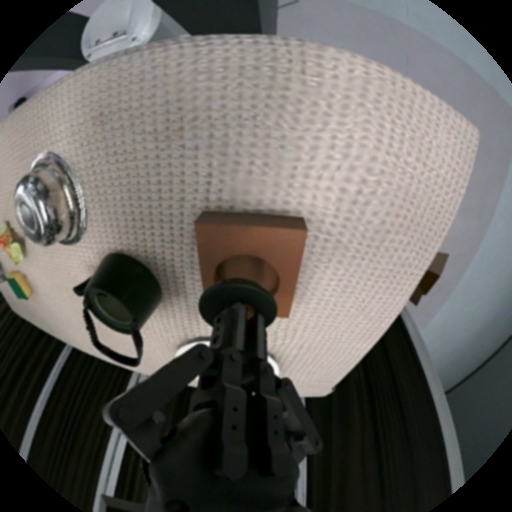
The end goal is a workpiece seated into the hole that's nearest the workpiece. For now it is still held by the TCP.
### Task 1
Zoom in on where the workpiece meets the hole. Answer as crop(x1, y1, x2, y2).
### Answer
crop(190, 200, 330, 340)
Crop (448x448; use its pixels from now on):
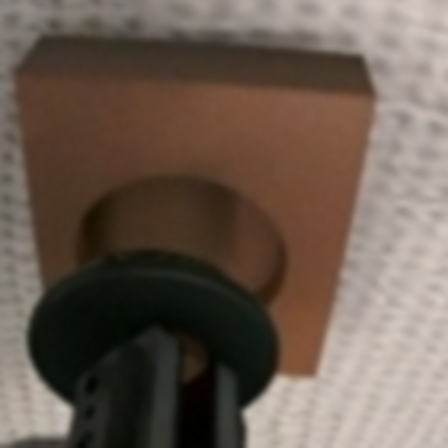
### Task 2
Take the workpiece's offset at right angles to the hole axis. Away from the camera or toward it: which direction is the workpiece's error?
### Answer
Toward the camera.
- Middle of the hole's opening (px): [179, 264]
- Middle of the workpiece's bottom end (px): [155, 322]
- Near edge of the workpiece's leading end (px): [166, 249]
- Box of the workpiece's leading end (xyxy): [58, 248, 253, 382]
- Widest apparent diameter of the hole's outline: 214 px
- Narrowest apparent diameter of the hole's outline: 159 px
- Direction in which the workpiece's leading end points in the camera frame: [0.00, -0.57, 0.82]
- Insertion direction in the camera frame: [0.06, -0.57, 0.82]
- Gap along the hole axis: 29.0 mm
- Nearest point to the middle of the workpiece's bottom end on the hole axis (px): [168, 340]
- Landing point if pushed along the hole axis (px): [168, 246]
